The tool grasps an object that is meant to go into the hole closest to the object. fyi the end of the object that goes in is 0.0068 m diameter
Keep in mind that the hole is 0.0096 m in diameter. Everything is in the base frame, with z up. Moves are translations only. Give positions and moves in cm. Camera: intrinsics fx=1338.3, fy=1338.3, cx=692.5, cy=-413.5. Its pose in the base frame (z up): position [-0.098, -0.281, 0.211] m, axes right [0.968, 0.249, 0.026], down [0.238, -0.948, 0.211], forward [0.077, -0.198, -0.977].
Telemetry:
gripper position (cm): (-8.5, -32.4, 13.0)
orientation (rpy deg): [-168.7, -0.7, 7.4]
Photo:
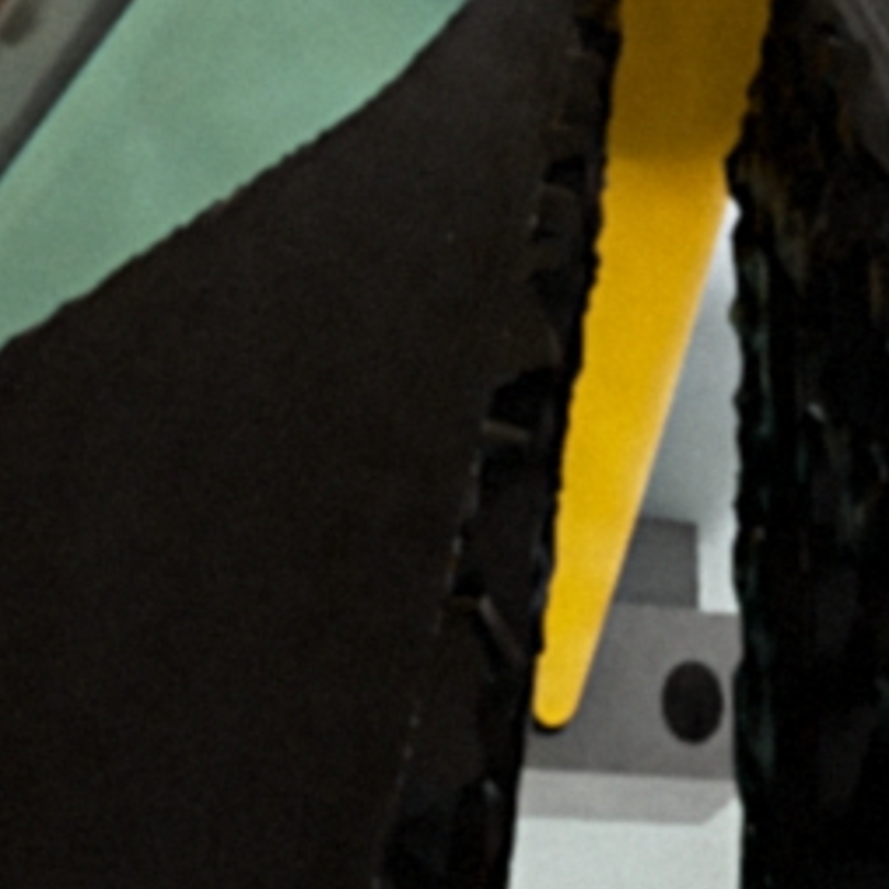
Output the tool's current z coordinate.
13.0
